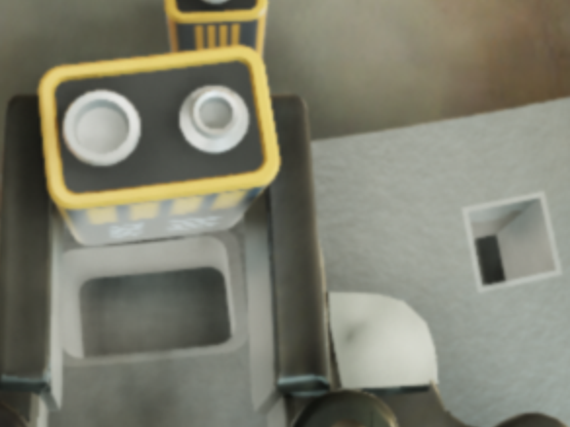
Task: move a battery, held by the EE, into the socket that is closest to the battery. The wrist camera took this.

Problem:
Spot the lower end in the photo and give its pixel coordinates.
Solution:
x=151, y=185
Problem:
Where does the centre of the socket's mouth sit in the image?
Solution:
x=144, y=297
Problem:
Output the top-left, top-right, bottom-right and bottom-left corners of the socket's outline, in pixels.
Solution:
x=54, y=250, x=224, y=234, x=237, y=342, x=62, y=359
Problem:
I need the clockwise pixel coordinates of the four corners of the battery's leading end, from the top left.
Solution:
x=62, y=142, x=227, y=123, x=243, y=227, x=73, y=248
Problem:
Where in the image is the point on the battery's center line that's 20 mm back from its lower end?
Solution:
x=154, y=163
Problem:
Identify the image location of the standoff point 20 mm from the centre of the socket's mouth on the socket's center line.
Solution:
x=134, y=277
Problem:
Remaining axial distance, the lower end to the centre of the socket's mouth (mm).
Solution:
Can't tell exactly when looking along the axis: about 2 to 19 mm. A look from the side would help.
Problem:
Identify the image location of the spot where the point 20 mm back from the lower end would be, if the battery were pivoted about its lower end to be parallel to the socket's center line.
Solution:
x=143, y=149
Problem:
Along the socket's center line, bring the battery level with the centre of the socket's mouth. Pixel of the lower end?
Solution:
x=154, y=197
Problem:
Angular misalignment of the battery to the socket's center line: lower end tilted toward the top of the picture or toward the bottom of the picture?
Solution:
up
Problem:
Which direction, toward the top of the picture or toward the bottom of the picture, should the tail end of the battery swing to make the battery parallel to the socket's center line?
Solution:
up
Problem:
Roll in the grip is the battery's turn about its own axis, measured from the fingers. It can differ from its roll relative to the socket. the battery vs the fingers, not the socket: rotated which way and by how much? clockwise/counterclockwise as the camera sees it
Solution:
counterclockwise, 7°
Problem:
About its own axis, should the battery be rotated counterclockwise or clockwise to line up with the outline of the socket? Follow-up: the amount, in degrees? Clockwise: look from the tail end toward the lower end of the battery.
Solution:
2 deg clockwise
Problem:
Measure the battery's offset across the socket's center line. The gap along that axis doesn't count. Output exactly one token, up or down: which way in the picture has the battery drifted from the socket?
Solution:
up
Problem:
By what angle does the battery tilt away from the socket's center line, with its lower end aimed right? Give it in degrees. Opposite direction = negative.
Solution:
-4
